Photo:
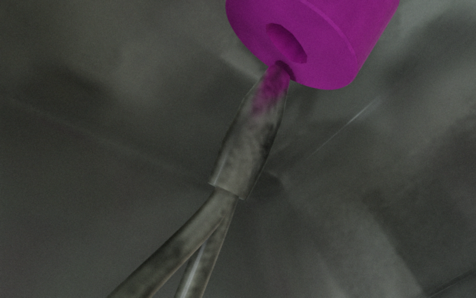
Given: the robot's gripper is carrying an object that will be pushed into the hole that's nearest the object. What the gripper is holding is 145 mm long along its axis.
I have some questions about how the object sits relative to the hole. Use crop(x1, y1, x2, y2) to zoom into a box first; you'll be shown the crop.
crop(110, 0, 390, 280)
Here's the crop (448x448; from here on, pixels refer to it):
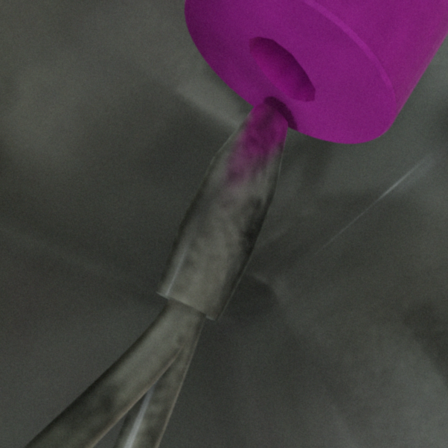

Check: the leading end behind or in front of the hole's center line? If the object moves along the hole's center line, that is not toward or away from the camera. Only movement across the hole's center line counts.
Behind

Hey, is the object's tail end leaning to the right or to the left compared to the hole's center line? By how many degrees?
Right, 9°

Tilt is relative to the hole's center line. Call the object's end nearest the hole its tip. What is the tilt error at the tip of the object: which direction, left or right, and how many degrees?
Left, 9°

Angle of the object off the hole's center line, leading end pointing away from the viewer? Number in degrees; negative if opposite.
3

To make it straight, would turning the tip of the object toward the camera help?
Yes

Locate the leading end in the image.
[272, 115]

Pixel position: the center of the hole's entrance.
[282, 71]

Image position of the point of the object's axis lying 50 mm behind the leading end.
[146, 403]

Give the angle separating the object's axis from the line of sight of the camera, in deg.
65°

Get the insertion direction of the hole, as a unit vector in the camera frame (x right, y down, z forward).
[0.54, -0.83, 0.15]

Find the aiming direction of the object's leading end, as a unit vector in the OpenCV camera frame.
[0.40, -0.90, 0.19]

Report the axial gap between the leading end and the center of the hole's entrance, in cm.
0.29 cm

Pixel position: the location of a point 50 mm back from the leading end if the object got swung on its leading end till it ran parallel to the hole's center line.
[100, 376]

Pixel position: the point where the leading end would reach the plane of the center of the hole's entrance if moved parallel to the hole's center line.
[281, 101]
